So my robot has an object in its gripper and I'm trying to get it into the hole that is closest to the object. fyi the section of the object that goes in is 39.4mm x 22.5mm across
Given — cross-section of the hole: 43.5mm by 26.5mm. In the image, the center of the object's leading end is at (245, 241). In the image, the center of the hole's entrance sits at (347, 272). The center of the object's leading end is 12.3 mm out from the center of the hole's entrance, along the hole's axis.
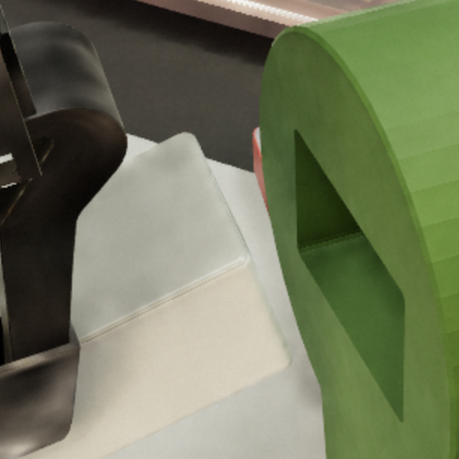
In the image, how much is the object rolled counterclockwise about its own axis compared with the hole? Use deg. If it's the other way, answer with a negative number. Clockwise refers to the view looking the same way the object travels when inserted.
7

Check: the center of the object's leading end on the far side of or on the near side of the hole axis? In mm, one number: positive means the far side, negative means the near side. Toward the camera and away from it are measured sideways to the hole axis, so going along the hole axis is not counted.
7.9

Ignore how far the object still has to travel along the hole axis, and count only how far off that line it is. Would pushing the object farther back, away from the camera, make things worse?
Yes

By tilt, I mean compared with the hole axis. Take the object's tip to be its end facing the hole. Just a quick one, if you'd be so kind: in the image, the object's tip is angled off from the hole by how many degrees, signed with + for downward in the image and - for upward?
-10°

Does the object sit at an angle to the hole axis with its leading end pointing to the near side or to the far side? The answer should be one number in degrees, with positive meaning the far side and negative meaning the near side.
-15

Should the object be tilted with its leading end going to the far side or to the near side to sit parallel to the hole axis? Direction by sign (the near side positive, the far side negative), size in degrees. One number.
-15
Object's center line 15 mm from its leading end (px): (157, 283)
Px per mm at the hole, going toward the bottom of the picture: 6.5
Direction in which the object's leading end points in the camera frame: [0.90, -0.43, 0.09]
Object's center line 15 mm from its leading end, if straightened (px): (153, 267)
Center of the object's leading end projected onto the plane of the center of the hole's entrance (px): (318, 221)
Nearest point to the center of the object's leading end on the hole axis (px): (272, 294)
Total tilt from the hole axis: 18 degrees
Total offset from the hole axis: 11.8 mm
